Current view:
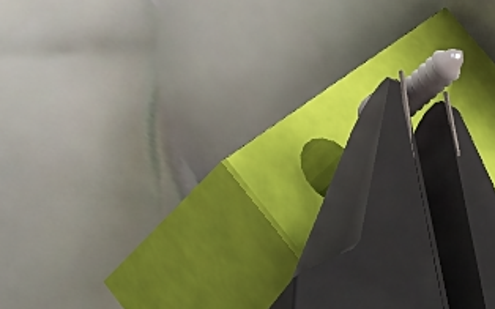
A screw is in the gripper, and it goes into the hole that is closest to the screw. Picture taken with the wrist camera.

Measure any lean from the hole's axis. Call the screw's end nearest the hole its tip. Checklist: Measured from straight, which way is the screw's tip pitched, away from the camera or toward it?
The tip is pitched 4.2° away from the camera.

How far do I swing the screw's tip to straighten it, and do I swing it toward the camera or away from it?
4.2°, toward the camera

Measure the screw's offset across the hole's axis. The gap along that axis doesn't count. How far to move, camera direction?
5.6 mm away from the camera.

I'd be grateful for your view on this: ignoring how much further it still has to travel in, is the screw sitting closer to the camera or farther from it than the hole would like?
closer

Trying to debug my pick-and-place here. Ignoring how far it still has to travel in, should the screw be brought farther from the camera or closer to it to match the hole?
Farther
